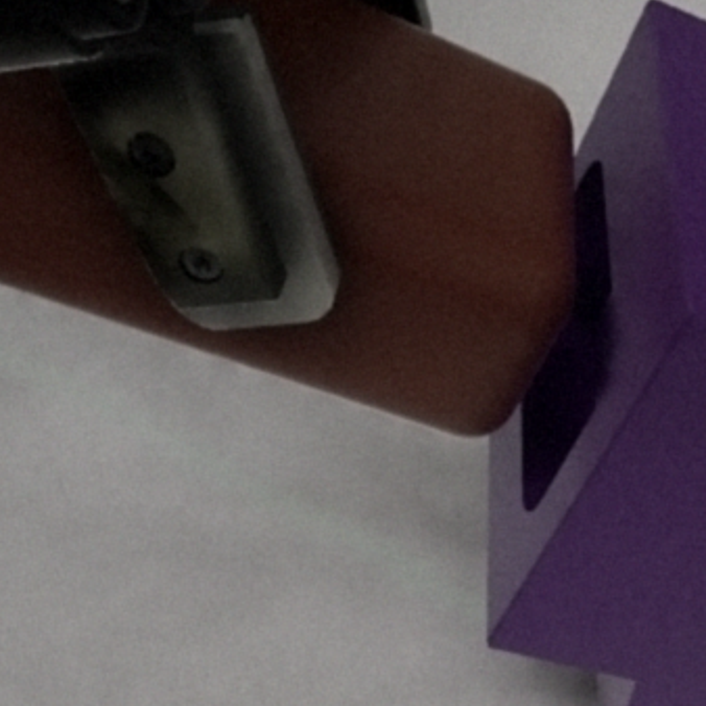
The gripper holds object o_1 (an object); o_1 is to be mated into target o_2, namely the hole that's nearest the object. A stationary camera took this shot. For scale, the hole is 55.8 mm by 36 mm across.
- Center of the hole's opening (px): [562, 333]
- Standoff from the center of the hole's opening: 7 mm
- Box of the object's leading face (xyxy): [504, 113, 585, 443]

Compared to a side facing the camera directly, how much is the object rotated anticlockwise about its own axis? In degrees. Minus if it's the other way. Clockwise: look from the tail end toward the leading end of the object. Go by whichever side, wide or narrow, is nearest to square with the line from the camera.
-34
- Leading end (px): [543, 274]
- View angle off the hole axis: 75°
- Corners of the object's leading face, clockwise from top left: [580, 113], [585, 304], [504, 443], [511, 251]

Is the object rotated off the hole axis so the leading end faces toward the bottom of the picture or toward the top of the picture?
Down

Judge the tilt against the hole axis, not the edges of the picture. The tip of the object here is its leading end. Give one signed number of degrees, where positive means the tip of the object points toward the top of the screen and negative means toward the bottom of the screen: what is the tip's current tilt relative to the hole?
-3

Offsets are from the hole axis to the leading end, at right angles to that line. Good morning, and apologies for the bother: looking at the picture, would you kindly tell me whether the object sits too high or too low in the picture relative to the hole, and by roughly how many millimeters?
Too high, by 8 mm
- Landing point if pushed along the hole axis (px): [582, 287]
